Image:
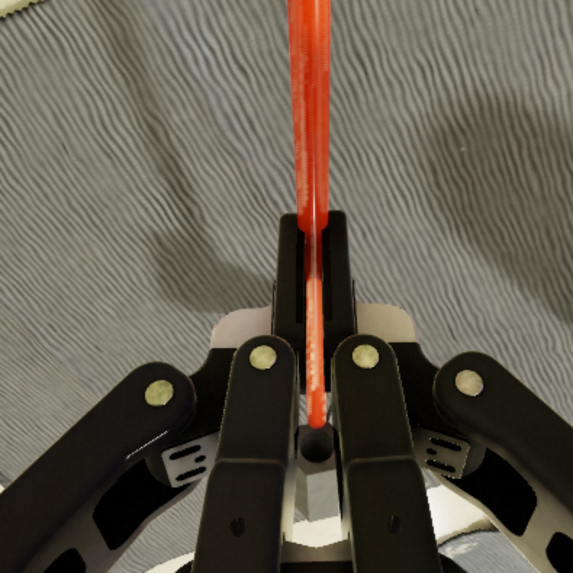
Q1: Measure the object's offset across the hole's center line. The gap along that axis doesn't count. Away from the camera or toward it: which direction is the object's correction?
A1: Toward the camera.

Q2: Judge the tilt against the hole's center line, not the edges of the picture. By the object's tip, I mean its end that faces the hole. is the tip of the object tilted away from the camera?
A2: yes

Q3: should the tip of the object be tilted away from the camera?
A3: no

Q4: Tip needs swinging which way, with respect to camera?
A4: Toward the camera.
